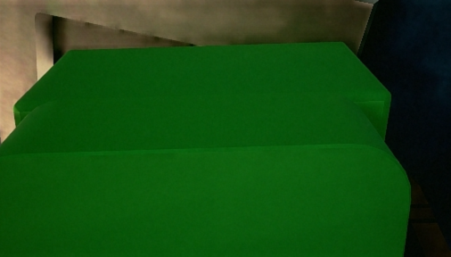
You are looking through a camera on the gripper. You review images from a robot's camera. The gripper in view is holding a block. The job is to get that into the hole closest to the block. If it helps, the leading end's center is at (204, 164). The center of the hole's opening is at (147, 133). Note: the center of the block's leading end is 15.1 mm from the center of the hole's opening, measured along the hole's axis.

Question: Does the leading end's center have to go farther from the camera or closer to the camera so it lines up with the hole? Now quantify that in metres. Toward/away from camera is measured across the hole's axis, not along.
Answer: farther, 0.011 m

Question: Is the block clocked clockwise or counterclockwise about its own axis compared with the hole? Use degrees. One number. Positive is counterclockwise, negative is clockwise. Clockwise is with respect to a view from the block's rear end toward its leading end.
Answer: 10

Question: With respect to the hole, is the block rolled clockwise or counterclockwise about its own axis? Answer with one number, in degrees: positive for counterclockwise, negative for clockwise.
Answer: 10

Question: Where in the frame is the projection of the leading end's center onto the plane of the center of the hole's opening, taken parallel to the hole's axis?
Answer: (215, 129)

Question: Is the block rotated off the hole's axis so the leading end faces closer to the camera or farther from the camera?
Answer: farther

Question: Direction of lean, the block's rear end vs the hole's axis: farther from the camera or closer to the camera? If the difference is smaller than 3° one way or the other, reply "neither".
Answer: closer

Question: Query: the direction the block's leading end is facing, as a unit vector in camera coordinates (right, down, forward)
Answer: [-0.01, -0.40, 0.92]

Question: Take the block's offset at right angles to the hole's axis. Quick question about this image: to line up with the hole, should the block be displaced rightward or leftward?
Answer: It should be displaced leftward.

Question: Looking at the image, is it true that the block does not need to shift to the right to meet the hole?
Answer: Yes
